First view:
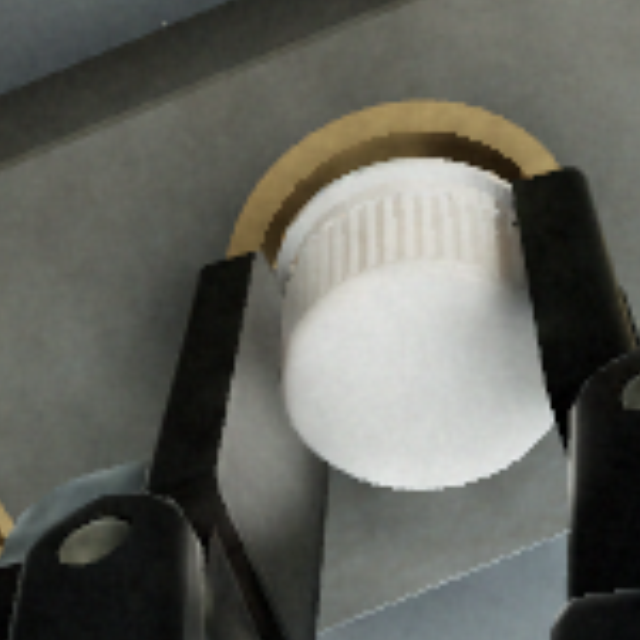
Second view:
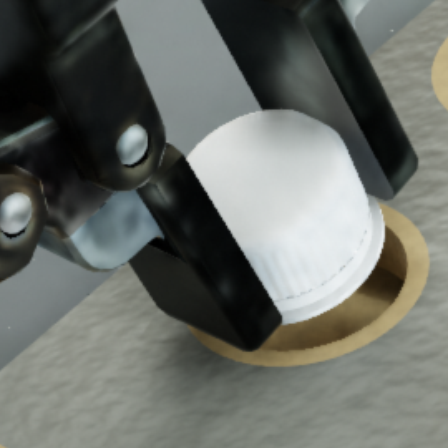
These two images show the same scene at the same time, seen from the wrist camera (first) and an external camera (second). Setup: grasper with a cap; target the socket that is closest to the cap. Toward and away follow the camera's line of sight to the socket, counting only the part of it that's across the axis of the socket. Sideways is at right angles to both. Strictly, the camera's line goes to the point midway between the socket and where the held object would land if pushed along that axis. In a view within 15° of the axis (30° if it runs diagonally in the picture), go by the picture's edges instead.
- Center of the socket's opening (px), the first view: (407, 270)
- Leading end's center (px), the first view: (416, 279)
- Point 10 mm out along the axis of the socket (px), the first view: (429, 321)
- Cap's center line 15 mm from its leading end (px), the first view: (424, 377)
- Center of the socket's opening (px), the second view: (303, 278)
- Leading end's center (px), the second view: (292, 249)
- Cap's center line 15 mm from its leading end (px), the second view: (260, 182)
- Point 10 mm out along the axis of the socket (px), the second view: (290, 225)
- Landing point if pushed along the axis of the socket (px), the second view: (298, 273)
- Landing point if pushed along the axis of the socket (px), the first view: (406, 256)

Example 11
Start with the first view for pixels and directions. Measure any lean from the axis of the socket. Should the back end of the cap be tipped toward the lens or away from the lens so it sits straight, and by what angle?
Toward the lens, 2°

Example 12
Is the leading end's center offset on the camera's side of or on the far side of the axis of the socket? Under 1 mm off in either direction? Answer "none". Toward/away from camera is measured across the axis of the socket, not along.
Camera's side

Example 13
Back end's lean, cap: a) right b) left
b

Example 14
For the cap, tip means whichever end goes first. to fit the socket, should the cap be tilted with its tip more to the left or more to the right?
left
